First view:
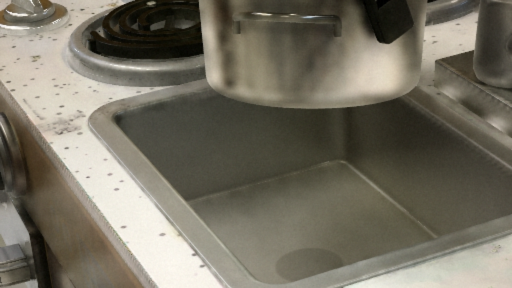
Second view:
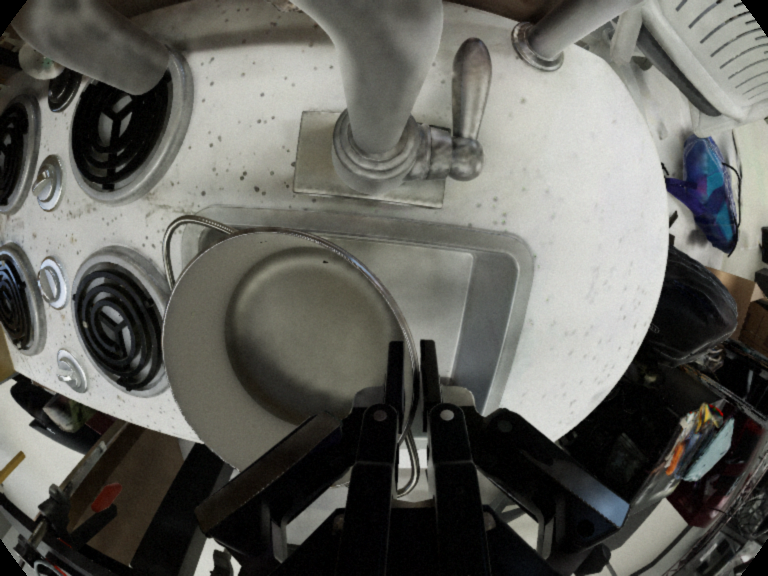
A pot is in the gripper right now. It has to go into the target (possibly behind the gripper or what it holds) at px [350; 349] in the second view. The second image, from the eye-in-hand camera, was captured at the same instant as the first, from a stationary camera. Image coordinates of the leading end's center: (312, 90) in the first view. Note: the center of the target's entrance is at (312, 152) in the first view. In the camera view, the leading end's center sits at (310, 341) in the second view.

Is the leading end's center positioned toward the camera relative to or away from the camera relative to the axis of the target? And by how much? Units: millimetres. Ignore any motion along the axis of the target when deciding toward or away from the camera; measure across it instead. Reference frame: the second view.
Toward, 11.2 mm

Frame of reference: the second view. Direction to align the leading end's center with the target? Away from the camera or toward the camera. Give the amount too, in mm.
Away, 11.2 mm
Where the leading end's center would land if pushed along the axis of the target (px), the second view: (315, 327)
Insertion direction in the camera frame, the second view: [-0.07, -0.26, 0.96]
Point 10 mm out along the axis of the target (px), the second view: (350, 356)

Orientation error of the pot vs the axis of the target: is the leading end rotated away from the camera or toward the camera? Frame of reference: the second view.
Away

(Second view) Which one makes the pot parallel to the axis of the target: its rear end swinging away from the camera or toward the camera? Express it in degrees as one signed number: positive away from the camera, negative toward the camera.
7.1

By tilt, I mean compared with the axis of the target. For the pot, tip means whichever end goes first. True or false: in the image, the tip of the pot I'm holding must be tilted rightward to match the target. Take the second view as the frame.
False

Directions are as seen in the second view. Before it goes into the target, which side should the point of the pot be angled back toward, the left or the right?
It should be angled back toward the left.
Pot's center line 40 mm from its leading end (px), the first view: (312, 18)
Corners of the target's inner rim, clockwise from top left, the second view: (198, 223), (522, 254), (475, 436), (214, 416)
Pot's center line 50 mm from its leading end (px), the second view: (278, 369)
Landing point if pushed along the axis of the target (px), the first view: (315, 128)
